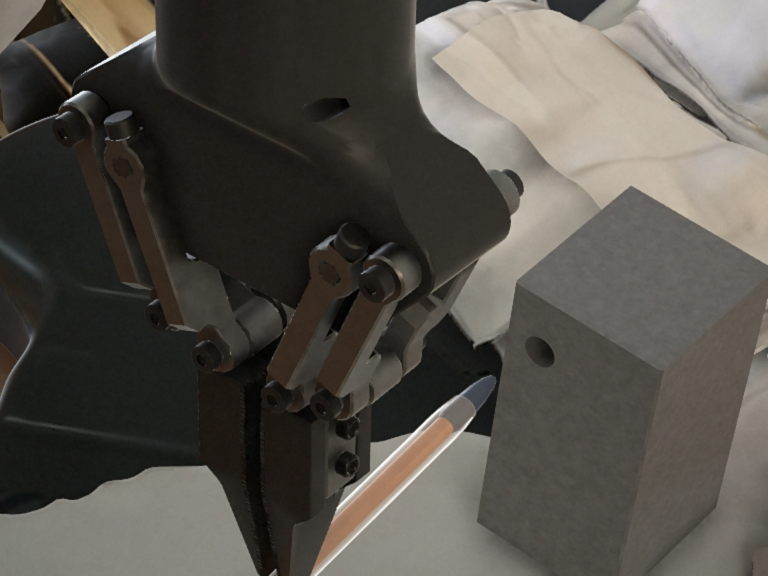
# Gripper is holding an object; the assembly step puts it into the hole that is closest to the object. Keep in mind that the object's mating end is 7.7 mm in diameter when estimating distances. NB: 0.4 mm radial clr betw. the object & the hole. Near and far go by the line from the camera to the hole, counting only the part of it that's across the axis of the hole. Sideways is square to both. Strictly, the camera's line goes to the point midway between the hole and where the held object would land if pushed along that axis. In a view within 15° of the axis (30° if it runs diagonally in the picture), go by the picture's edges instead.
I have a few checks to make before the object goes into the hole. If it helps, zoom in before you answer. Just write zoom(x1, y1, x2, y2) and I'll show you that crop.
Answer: zoom(400, 250, 620, 470)
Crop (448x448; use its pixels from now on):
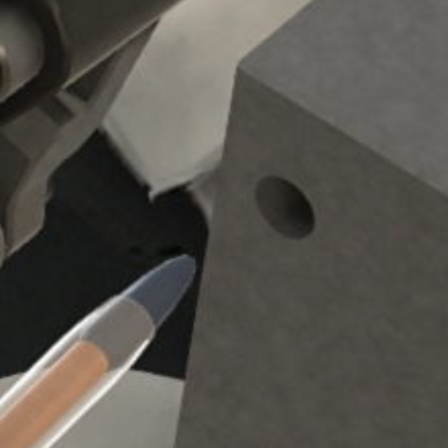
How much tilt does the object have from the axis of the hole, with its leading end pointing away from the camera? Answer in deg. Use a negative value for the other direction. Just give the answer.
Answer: -4
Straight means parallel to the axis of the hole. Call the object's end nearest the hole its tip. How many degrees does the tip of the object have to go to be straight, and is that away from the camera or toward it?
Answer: 4°, away from the camera
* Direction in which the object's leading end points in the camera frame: [0.62, -0.57, 0.54]
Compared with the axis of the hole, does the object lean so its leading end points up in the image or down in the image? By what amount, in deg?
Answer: Up, 3 deg
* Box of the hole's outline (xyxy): [254, 175, 315, 239]
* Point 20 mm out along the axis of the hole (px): (180, 298)
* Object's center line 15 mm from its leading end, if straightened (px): (110, 329)
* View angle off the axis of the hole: 52 deg
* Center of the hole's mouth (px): (284, 207)
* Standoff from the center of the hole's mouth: 17.2 mm
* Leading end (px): (191, 259)
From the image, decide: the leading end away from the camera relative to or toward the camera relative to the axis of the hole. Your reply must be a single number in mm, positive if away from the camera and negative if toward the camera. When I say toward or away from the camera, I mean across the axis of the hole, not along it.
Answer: -2.7
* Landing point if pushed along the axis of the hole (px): (282, 182)
